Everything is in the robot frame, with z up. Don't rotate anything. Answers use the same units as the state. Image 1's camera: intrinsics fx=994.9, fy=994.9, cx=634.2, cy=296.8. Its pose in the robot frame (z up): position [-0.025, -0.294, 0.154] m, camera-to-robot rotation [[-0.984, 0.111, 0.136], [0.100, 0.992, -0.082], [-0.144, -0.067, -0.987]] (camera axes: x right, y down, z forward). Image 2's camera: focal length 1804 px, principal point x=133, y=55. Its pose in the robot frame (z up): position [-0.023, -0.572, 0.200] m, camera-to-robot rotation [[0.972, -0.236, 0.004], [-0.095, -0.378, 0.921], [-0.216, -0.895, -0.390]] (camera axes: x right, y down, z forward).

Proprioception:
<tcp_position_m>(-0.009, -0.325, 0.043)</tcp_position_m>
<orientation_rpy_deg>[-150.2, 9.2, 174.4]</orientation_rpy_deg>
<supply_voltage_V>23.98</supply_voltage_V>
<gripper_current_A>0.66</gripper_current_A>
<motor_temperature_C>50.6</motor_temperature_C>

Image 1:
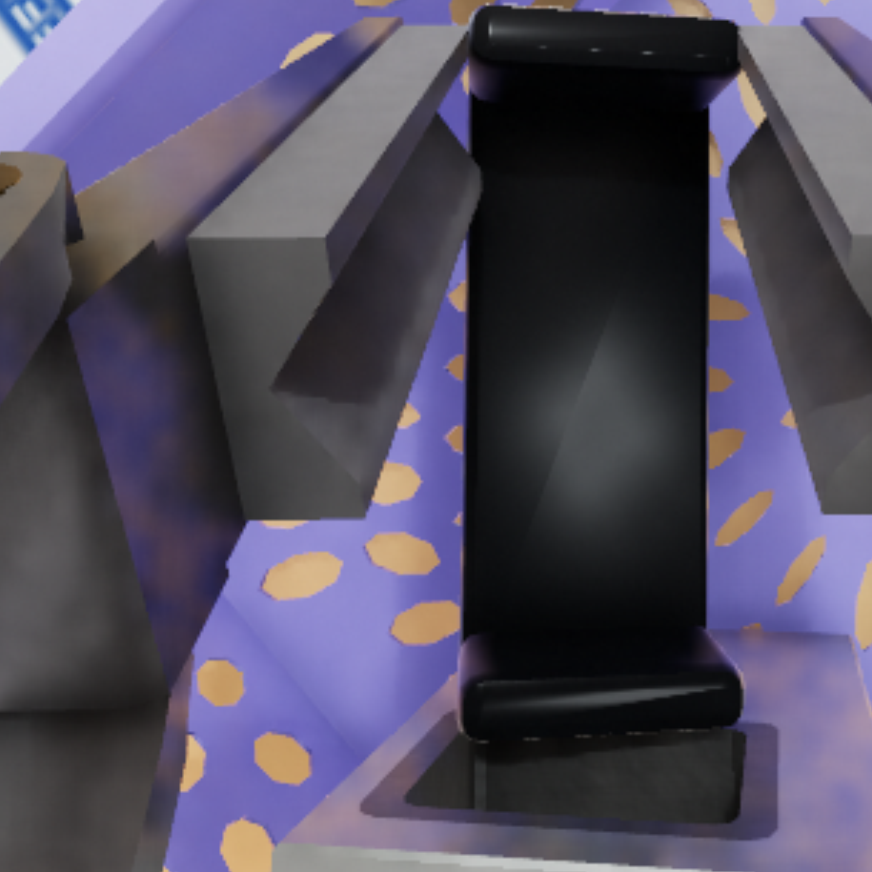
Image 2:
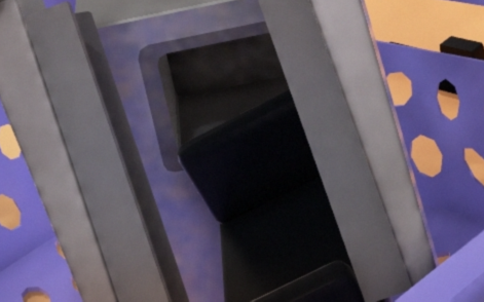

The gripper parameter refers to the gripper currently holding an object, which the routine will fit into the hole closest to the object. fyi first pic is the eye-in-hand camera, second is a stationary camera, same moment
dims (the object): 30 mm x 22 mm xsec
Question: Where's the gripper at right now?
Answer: (-0.009, -0.325, 0.043)
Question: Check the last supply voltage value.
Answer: 23.98 V
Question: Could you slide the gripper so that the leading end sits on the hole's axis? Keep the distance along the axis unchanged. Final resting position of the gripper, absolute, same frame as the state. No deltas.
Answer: (-0.011, -0.325, 0.056)
